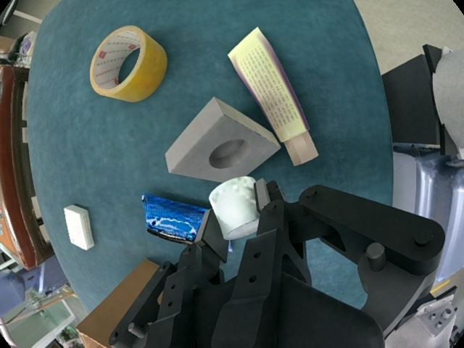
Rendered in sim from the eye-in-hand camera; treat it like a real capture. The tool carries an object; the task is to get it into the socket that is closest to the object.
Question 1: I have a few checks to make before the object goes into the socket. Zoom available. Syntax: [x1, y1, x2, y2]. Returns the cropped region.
[150, 130, 290, 270]
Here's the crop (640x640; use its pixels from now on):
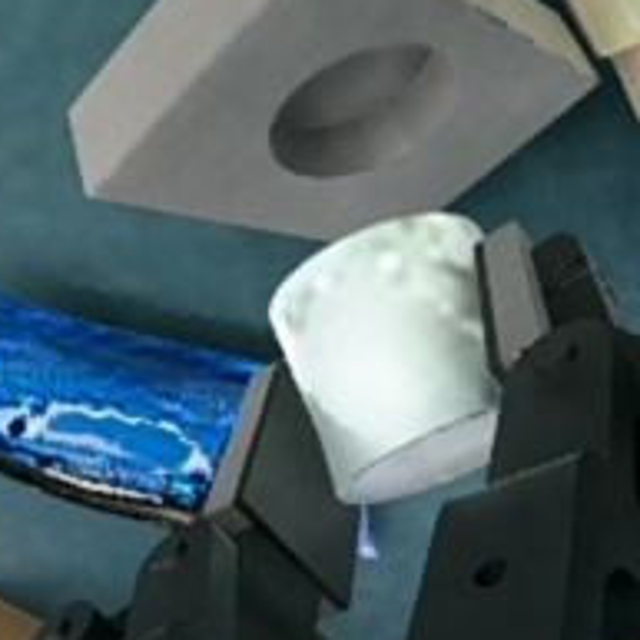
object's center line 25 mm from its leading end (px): (440, 426)
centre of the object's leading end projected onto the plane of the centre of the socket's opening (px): (310, 119)
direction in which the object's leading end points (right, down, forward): [-0.36, -0.80, 0.48]
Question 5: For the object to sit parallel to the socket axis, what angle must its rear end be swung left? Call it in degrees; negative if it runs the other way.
0
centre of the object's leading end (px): (377, 278)
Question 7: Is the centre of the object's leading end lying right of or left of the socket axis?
left
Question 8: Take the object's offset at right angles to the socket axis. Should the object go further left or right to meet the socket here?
right
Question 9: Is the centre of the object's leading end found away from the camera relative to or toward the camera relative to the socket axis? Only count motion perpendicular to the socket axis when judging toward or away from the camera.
toward
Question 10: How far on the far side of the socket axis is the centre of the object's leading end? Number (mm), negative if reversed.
-5.8
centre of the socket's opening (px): (366, 115)
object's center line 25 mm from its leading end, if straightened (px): (439, 427)
